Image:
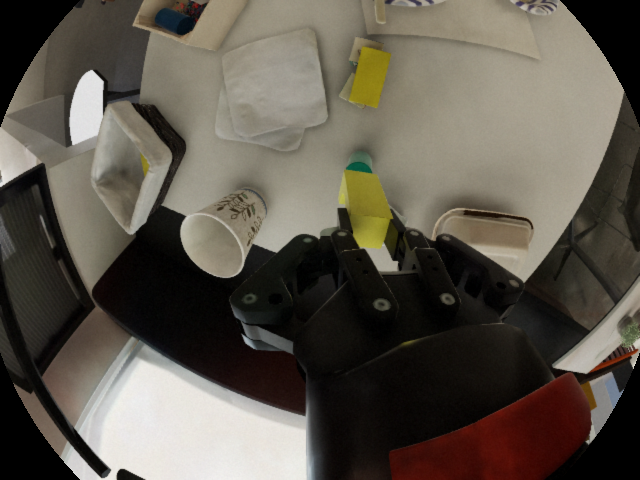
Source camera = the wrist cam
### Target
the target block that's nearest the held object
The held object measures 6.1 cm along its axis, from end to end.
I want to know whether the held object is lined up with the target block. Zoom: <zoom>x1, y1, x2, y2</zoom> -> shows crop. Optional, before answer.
<zoom>290, 140, 410, 260</zoom>
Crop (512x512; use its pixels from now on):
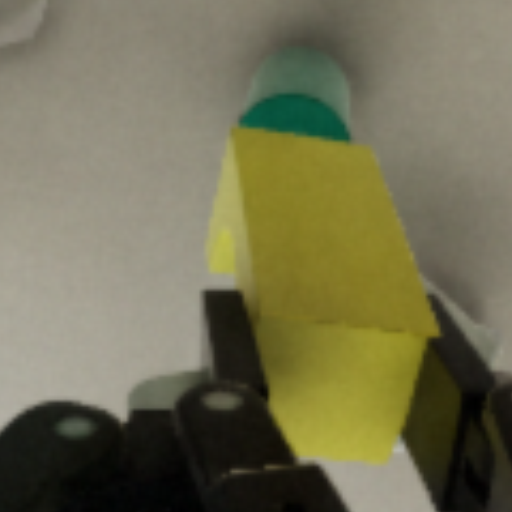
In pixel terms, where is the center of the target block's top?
(291, 152)
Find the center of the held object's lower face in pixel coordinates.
(286, 195)
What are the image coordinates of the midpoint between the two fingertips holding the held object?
(313, 345)
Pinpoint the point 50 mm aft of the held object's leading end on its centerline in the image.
(320, 352)
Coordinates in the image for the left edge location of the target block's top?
(231, 144)
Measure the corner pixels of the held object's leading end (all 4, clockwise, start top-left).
(230, 123), (372, 145), (336, 261), (204, 244)
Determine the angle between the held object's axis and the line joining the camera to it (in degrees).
32.2 deg
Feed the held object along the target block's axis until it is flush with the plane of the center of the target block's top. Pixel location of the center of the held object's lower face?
(292, 153)
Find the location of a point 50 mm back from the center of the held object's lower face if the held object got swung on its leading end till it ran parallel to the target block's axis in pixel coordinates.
(273, 298)
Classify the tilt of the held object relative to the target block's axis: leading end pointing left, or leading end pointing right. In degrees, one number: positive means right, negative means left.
-10.4
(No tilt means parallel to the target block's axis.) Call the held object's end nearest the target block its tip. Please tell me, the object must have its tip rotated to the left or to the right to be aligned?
To the right.
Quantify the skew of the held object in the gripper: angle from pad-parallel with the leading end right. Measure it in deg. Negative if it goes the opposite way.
1.4
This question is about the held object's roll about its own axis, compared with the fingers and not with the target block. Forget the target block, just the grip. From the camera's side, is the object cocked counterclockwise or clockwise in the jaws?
clockwise
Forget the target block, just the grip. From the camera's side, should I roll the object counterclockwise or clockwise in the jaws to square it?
counterclockwise
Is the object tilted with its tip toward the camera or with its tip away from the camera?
It's tilted 11.2° with its tip toward the camera.
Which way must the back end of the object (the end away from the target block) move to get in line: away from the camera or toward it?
Toward it
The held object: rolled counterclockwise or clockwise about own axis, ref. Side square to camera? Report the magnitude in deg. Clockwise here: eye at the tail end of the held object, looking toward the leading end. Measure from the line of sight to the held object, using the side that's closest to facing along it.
clockwise, 23.6 deg
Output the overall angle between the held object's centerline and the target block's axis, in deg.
15.2 deg
